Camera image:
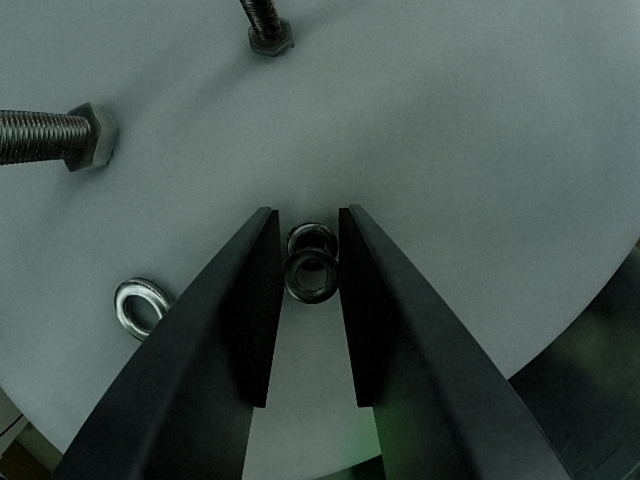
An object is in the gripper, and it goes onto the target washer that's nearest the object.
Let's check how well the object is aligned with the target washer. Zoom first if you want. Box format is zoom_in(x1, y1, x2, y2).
zoom_in(250, 190, 400, 340)
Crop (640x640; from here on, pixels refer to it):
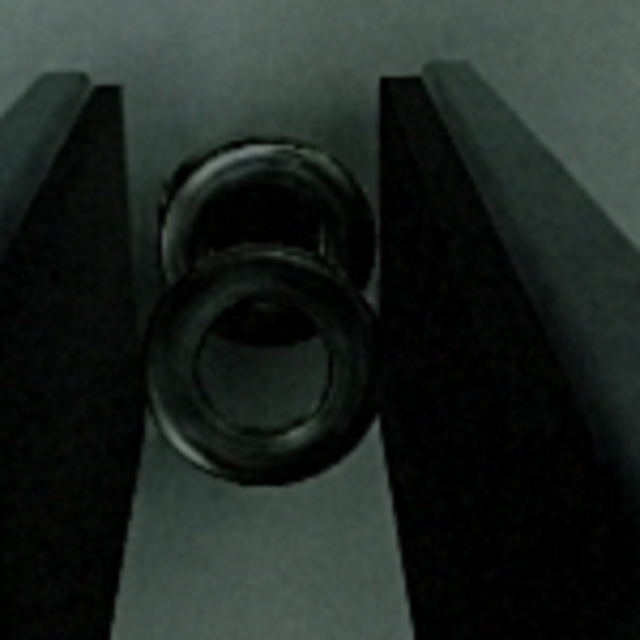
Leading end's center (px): (263, 364)
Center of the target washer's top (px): (266, 246)
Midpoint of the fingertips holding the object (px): (260, 254)
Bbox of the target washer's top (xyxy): [156, 138, 377, 349]
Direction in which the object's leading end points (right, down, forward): [-0.02, -0.09, 1.00]
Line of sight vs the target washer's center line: 17°
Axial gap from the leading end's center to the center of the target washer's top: 12.2 mm
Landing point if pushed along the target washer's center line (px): (266, 312)

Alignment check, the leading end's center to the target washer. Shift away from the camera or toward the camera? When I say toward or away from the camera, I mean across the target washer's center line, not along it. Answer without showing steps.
Toward

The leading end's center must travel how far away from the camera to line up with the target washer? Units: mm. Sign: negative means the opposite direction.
-6.3

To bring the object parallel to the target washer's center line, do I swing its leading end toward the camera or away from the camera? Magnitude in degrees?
Toward, 10°
